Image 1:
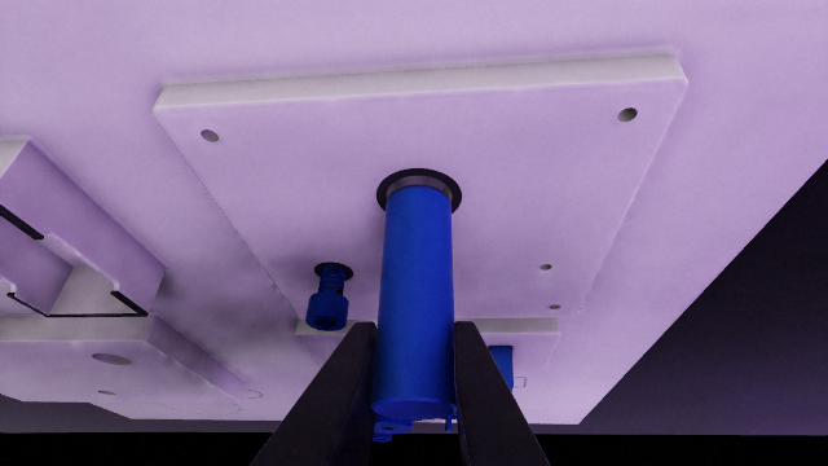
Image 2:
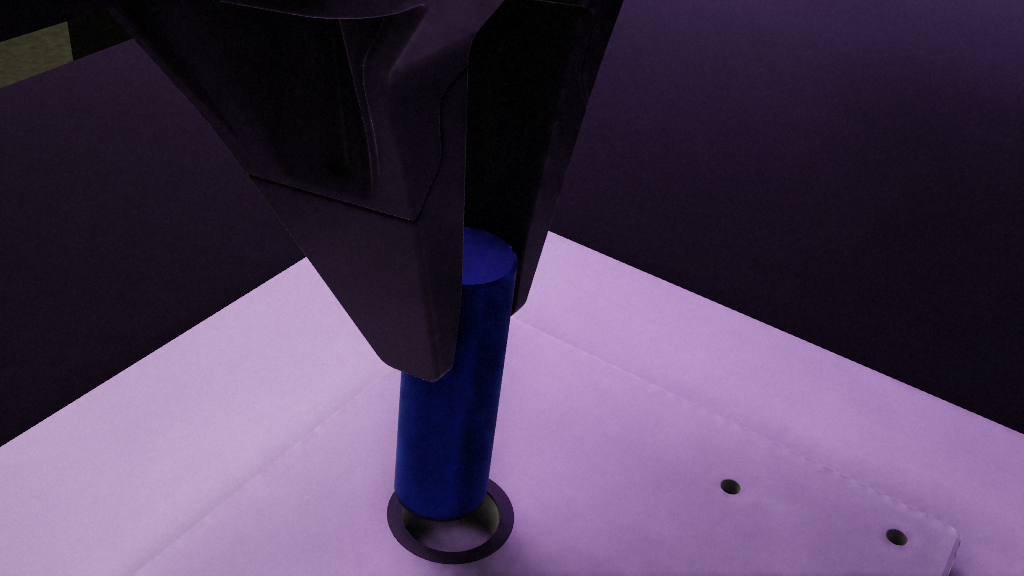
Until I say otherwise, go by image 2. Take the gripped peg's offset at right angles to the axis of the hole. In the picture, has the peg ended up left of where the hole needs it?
Yes

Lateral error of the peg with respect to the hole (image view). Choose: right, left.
Left

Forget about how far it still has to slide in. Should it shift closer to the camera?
Yes

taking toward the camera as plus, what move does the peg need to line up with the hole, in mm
+1.7 mm
